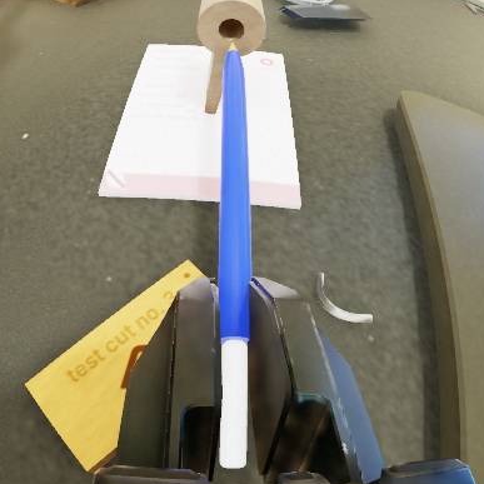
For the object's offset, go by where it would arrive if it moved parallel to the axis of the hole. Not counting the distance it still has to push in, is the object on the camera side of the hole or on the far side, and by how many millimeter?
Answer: On the far side, 7 mm.

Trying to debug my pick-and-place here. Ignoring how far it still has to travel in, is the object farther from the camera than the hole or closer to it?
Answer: Farther

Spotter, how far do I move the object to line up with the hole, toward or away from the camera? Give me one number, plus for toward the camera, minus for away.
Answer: +7 mm

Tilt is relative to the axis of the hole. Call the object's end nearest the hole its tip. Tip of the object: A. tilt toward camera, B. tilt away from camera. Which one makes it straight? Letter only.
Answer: B
